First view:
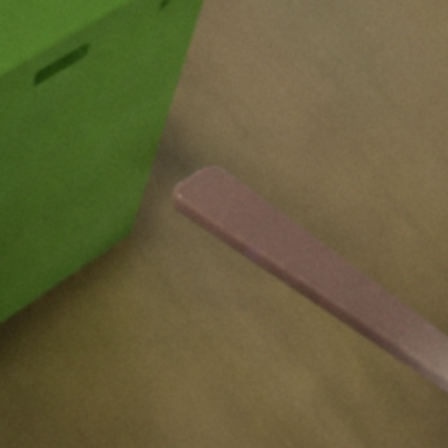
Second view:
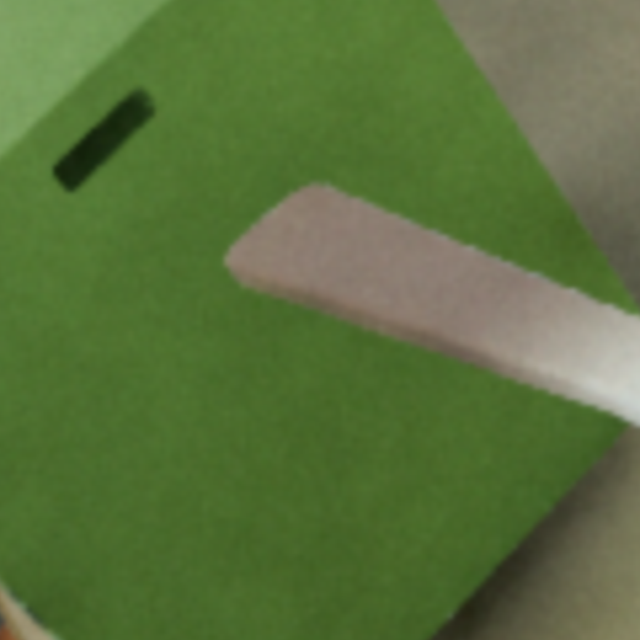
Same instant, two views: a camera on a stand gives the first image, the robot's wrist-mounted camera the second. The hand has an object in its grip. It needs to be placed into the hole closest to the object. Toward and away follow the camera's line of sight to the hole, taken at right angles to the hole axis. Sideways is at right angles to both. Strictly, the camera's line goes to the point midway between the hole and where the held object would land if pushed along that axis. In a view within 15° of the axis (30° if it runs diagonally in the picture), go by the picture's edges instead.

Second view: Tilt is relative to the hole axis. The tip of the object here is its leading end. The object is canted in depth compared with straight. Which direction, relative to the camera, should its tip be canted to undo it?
Toward the camera
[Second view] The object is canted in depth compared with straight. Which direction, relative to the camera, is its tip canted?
Away from the camera
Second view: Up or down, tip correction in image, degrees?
Up 4°
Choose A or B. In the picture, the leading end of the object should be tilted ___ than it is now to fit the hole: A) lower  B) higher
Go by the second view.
B
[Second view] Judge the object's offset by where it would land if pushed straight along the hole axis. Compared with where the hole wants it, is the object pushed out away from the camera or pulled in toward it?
Pushed out
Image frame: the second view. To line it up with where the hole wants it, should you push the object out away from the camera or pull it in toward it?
Pull in
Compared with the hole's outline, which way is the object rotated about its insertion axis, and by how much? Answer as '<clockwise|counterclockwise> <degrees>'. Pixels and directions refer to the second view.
clockwise 5
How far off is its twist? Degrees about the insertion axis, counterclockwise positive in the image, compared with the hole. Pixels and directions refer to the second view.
-5
